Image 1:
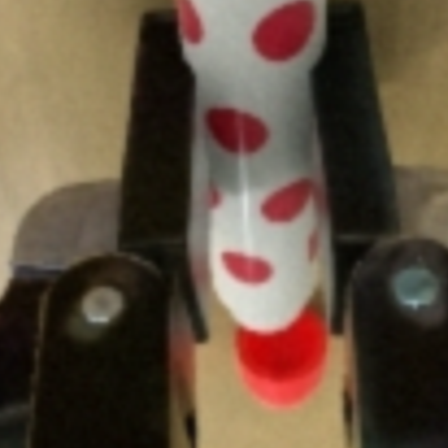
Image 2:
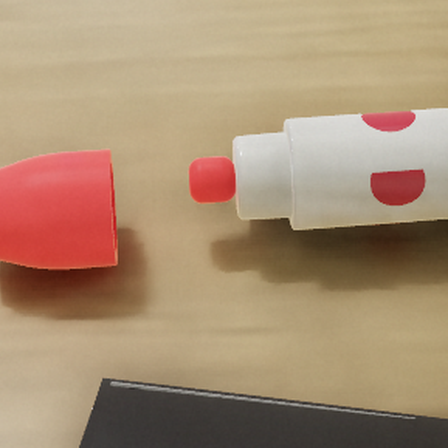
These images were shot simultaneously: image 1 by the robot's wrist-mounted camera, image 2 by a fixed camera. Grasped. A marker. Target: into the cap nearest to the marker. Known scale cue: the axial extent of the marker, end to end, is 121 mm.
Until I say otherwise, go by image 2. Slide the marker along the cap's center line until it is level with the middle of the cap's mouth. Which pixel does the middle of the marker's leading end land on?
(112, 186)
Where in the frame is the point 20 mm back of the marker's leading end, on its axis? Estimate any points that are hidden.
(320, 172)
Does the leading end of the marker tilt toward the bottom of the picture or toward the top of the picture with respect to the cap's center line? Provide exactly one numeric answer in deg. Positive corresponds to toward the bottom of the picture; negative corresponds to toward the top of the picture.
0
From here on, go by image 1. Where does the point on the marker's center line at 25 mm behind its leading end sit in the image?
(263, 243)
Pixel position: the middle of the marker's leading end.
(267, 321)
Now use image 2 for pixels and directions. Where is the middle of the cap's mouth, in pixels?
(113, 207)
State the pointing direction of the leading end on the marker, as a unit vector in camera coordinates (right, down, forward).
[-0.99, 0.06, -0.09]
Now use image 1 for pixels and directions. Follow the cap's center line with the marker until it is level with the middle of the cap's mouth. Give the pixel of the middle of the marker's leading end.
(269, 350)
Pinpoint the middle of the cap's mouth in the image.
(281, 341)
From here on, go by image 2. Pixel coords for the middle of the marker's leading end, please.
(188, 181)
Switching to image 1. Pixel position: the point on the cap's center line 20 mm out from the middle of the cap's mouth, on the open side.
(279, 286)
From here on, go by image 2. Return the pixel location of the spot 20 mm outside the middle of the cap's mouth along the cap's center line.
(247, 197)
